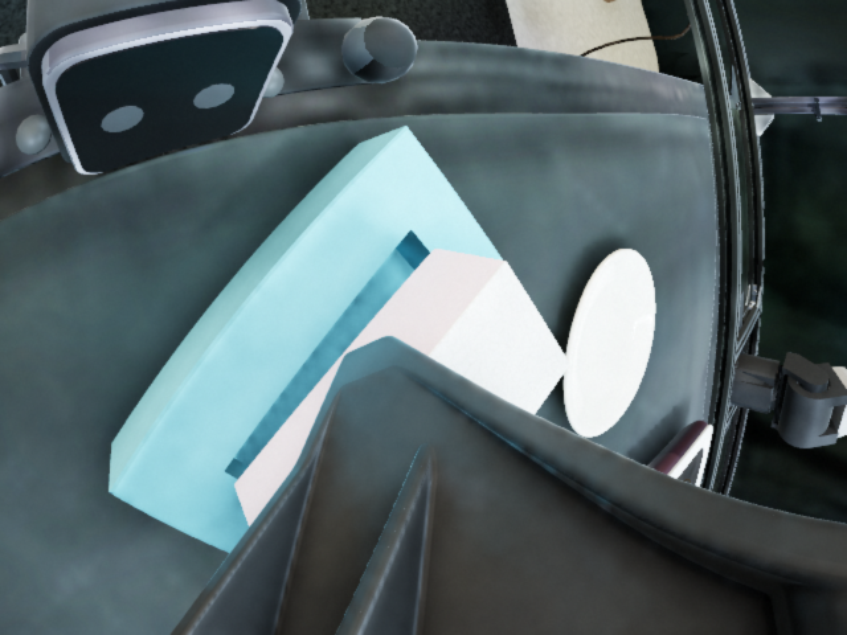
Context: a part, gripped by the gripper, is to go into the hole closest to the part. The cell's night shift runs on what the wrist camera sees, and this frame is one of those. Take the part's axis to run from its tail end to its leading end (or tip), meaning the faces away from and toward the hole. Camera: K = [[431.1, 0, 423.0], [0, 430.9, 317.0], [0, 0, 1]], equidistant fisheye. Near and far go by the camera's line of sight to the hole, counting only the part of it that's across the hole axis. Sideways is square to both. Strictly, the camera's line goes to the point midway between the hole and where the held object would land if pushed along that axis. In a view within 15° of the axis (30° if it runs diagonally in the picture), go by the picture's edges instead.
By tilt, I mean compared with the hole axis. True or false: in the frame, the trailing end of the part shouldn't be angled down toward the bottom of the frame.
True
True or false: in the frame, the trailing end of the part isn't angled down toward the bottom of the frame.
False
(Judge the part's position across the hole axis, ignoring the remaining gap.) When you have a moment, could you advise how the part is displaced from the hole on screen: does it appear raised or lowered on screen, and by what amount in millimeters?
Lowered, 2.2 mm
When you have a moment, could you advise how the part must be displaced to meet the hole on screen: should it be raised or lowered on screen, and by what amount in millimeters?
Raised, 2.2 mm
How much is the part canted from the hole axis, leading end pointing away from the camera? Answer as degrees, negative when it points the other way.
0.3
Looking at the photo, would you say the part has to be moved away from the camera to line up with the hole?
No
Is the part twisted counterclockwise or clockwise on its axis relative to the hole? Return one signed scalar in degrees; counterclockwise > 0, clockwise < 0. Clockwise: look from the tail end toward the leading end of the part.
-0.5
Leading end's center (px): (382, 406)
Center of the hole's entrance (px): (369, 388)
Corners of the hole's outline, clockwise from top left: (411, 229), (484, 320), (336, 529), (223, 471)
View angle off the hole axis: 34.8°
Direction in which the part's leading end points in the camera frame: [-0.54, -0.23, 0.81]
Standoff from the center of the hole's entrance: 5.2 mm
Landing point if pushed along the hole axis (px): (371, 399)
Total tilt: 5.5°
